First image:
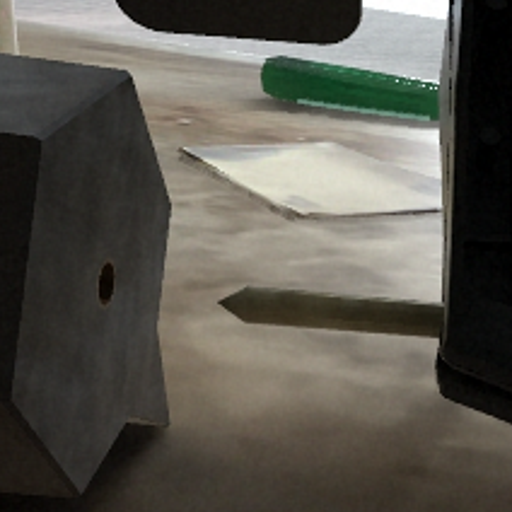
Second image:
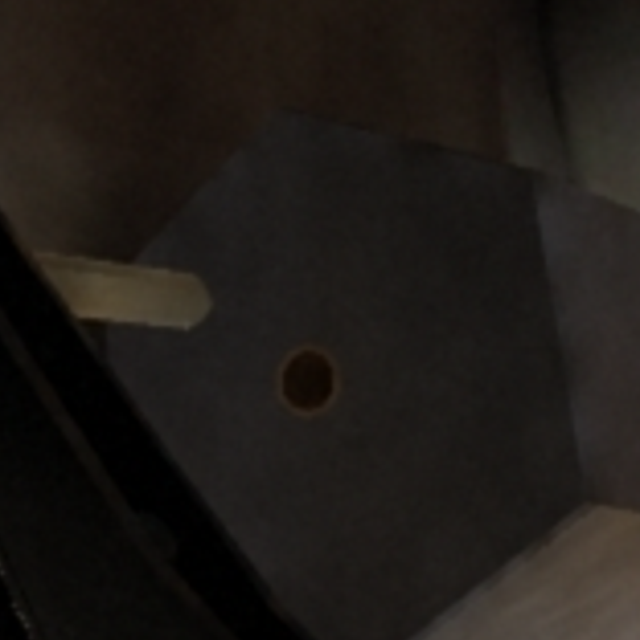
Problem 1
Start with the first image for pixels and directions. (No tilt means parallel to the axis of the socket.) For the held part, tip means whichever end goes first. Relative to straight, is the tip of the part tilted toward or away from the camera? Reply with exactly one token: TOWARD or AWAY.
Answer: TOWARD

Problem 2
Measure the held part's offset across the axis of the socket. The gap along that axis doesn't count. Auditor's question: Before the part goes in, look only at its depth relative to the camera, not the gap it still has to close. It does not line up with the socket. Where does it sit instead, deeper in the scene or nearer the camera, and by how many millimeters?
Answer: Nearer the camera, 3.9 mm

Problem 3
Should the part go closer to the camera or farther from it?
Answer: Farther

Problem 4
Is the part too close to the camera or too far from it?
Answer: Too close

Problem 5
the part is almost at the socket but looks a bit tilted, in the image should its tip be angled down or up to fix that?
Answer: its tip should be angled up.

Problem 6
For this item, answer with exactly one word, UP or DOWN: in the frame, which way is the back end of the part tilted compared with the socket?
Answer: UP

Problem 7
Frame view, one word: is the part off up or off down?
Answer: down

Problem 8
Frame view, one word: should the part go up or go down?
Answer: up
